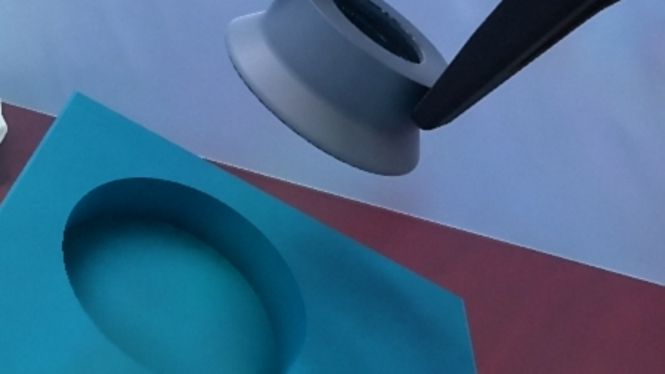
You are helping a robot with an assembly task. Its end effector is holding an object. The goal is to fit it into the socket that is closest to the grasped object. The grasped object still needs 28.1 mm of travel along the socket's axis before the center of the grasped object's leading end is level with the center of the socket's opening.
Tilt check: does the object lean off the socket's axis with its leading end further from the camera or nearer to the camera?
Nearer
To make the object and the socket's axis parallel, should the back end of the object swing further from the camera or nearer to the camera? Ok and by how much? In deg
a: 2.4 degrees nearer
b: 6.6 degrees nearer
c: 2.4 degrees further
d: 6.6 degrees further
a
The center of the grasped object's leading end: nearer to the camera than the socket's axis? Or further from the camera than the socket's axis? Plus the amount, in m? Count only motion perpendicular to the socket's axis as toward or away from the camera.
Further, 0.0197 m
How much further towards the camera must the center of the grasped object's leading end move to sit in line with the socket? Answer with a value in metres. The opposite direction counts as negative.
0.0197
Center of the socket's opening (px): [193, 274]
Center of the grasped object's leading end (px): [324, 94]
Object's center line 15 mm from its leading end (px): [378, 25]
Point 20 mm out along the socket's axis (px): [264, 182]
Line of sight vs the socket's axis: 51.7 degrees
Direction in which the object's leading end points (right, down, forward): [-0.60, 0.75, 0.27]
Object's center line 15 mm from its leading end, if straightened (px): [376, 25]
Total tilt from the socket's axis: 2.5 degrees
